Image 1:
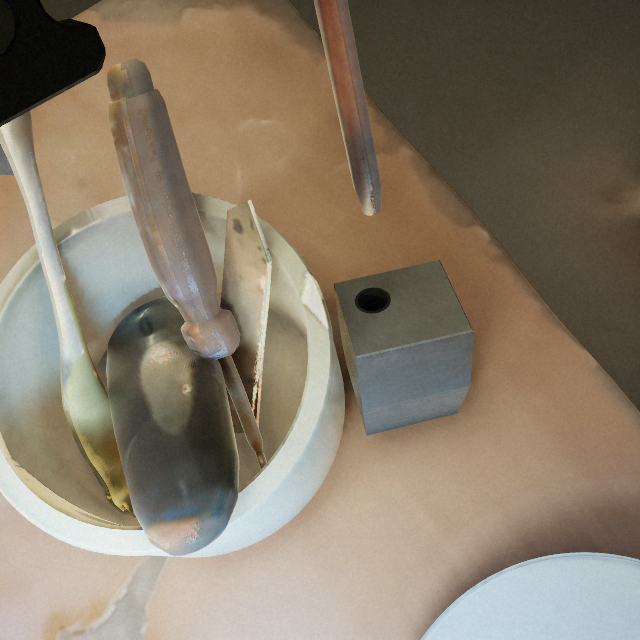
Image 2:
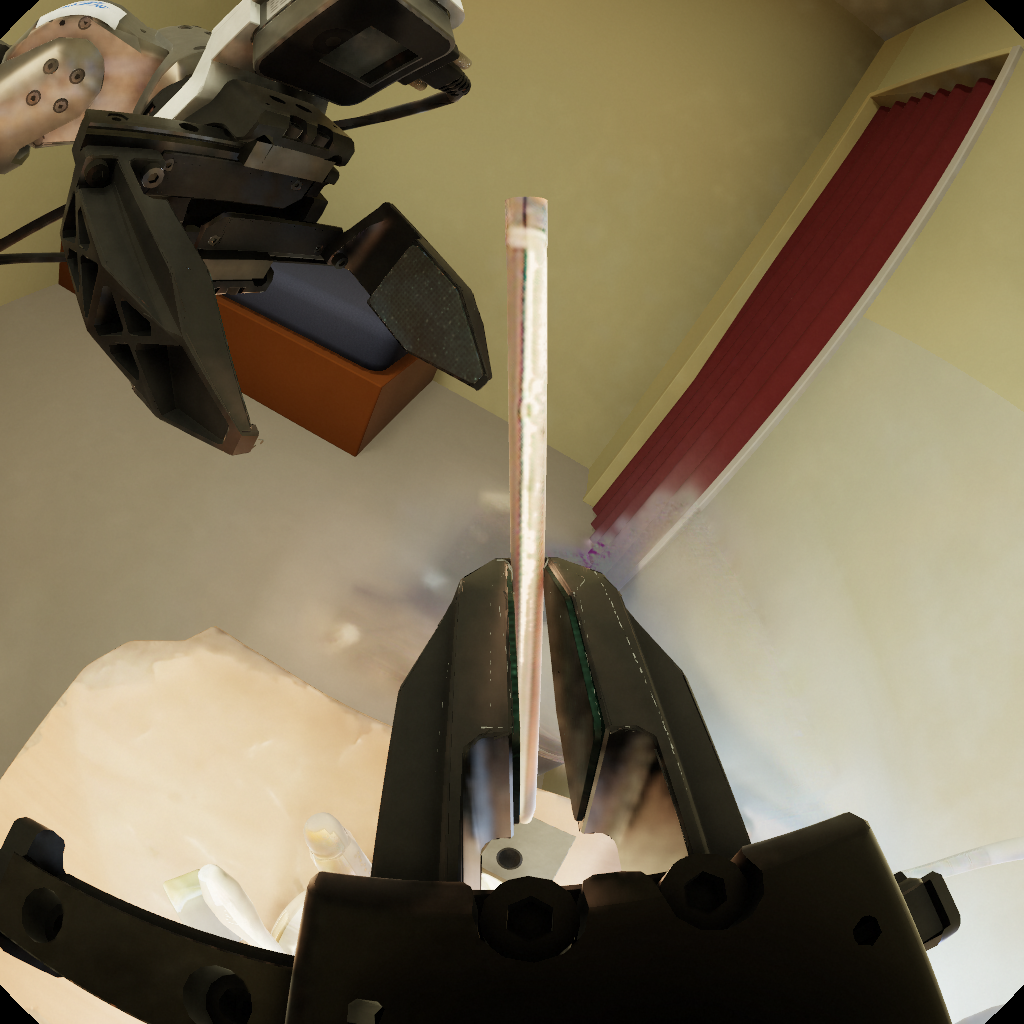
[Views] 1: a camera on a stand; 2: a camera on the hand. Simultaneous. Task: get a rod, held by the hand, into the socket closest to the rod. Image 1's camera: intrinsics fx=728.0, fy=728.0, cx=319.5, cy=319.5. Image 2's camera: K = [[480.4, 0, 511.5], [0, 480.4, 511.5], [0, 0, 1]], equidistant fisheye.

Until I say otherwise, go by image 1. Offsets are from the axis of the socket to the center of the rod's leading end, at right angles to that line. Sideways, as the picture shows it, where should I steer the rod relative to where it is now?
Further left
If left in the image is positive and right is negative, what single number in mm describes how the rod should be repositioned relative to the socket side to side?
+2 mm
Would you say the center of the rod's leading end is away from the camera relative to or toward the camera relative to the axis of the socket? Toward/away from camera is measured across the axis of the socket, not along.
Away
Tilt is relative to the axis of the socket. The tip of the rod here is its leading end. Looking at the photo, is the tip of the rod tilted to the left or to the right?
To the right.
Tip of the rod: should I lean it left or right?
Left.
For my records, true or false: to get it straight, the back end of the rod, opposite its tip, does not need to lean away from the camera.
True
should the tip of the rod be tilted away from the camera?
yes
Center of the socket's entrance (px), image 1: (372, 300)
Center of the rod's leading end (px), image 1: (372, 210)
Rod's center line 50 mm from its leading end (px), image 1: (332, 10)
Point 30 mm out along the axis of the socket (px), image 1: (365, 218)
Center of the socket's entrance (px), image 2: (509, 858)
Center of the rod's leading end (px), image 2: (524, 818)
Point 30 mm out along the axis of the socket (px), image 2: (522, 825)
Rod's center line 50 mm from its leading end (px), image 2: (526, 730)
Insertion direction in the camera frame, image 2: [-0.15, 0.90, 0.41]
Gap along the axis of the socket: 32 mm
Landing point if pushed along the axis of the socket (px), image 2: (510, 854)
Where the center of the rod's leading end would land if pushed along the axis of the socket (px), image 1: (379, 297)
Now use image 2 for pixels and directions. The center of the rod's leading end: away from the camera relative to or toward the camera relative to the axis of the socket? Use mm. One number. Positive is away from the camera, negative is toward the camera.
2
